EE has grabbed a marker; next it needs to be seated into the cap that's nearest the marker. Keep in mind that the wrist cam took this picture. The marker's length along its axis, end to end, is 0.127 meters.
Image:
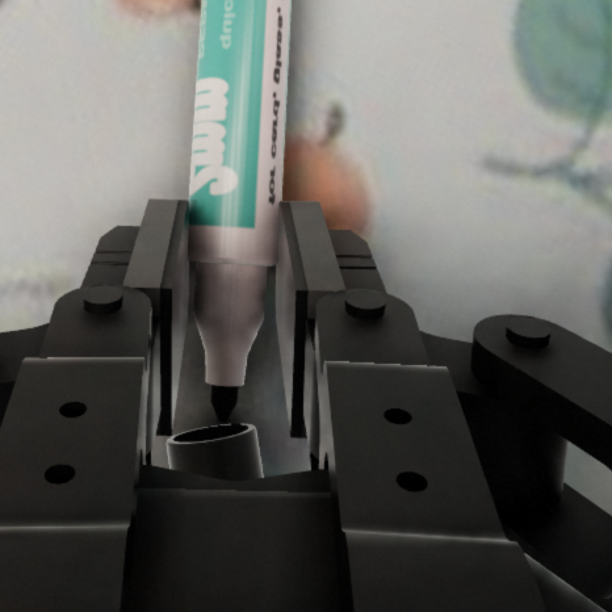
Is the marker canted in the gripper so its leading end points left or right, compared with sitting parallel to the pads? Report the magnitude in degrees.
left, 2.4°

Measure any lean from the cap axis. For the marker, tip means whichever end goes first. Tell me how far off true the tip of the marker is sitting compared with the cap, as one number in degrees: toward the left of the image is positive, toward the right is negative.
12.0°

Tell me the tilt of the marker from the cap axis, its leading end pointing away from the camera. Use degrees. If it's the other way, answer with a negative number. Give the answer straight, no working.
+2.6

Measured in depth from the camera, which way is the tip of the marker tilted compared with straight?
Away from the camera
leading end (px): (222, 420)
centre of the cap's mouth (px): (211, 433)
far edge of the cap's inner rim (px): (210, 427)
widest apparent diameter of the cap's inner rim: 76 px
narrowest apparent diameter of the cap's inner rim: 13 px
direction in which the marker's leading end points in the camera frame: [-0.06, 0.99, -0.16]
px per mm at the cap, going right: 6.0
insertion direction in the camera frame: [0.15, 0.97, -0.20]
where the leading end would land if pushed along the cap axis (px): (224, 431)
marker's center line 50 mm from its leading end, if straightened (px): (180, 129)
